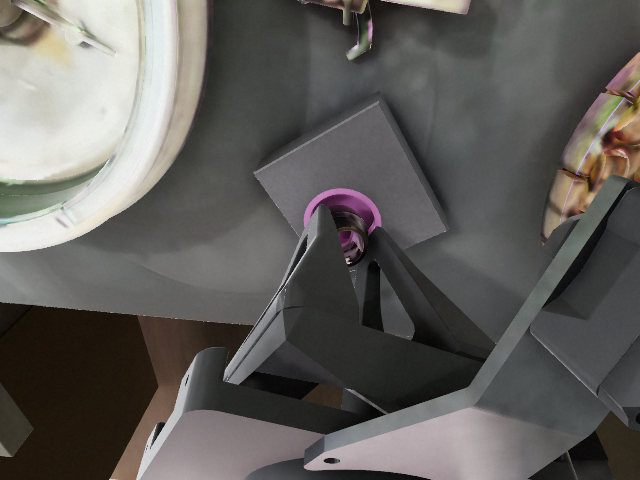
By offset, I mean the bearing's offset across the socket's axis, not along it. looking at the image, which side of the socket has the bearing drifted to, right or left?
left

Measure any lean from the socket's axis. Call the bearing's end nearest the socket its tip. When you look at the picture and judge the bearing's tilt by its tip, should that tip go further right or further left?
The tip should go further right.

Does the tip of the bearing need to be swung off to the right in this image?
Yes.

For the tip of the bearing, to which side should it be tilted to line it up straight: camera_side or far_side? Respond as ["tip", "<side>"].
["tip", "camera_side"]

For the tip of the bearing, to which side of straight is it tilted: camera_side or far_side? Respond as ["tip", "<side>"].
["tip", "far_side"]

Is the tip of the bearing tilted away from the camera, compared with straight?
Yes
